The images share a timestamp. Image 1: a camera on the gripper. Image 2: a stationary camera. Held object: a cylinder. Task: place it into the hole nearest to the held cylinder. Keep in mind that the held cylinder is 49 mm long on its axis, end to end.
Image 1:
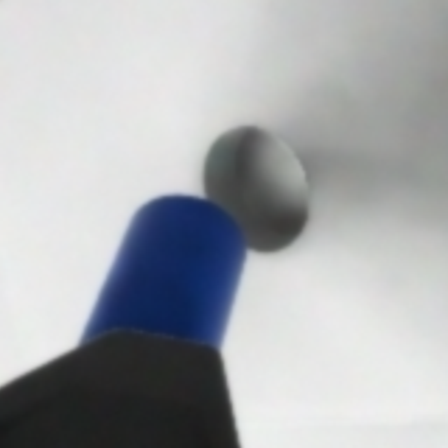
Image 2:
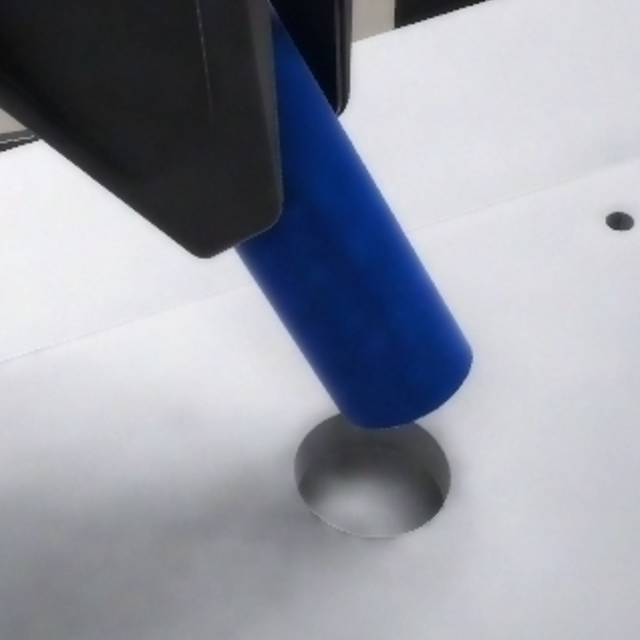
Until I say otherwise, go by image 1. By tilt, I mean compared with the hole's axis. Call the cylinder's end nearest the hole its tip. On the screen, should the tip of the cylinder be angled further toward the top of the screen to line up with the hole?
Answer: No
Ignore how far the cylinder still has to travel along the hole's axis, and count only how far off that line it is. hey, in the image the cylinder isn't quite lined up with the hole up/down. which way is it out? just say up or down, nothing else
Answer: down
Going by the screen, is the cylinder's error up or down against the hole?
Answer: The error is down on the screen.
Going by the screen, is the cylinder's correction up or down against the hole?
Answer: The correction is up on the screen.
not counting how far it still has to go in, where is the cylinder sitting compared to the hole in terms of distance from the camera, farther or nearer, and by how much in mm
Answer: farther, 6.3 mm
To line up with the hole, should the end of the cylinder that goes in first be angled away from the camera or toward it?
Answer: toward
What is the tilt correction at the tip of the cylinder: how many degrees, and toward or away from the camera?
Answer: 16° toward the camera
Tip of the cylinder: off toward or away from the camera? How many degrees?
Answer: Away, 16°
